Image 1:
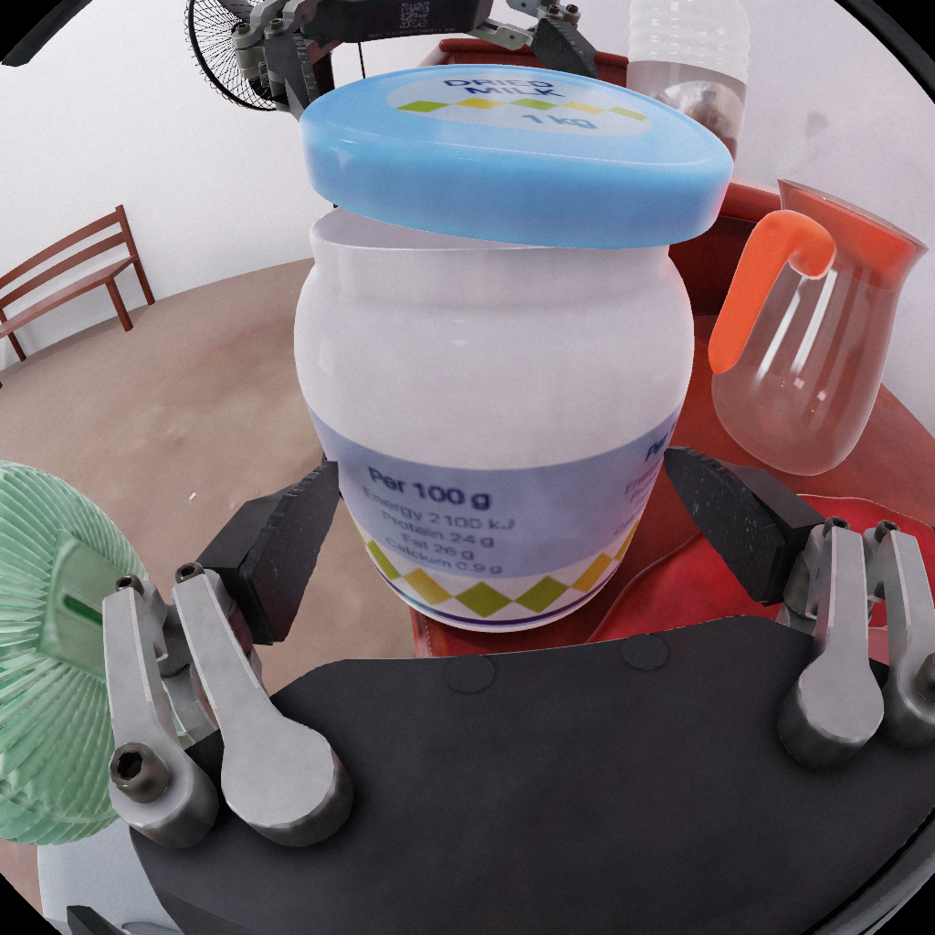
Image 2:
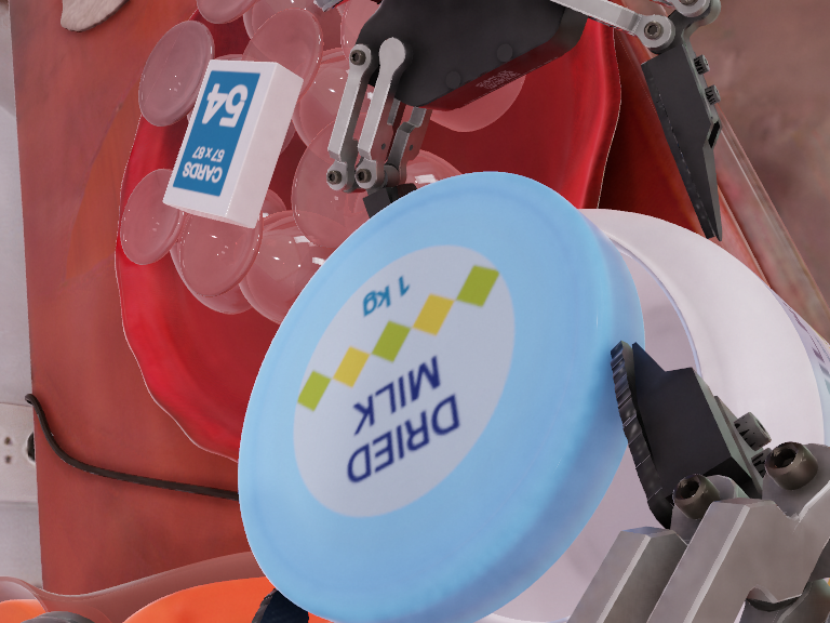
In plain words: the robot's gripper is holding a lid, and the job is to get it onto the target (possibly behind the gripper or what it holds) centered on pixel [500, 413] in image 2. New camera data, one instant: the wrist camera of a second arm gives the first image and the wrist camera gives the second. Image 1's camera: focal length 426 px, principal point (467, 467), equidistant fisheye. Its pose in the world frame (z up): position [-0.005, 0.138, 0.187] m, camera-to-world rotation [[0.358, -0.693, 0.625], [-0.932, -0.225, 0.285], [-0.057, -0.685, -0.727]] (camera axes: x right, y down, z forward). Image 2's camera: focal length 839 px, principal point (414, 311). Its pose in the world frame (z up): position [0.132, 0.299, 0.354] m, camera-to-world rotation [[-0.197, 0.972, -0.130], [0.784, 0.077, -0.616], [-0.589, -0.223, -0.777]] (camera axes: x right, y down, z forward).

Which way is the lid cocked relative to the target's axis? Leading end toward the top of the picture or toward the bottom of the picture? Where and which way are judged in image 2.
Down

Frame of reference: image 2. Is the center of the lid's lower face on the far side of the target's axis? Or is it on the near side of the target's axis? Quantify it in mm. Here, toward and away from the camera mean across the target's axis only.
Far side, 9.0 mm

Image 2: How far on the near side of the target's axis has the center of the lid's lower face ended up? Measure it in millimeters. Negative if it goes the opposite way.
-9.0

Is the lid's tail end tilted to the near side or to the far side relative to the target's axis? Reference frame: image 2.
Far side
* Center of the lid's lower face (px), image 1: (516, 144)
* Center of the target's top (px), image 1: (489, 199)
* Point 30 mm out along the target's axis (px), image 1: (485, 107)
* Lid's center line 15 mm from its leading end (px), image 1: (520, 98)
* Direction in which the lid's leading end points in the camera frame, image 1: [-0.02, 0.46, 0.89]
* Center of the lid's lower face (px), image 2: (435, 397)
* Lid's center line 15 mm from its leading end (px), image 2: (396, 374)
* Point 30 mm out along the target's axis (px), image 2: (437, 397)
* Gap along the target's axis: 18.2 mm
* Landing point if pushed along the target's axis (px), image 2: (473, 407)
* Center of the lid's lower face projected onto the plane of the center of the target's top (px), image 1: (517, 201)

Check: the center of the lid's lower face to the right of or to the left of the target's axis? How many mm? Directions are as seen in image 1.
Right, 8.5 mm

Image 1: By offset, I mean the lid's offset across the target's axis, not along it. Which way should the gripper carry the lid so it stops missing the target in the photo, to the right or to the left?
It should carry it to the left.
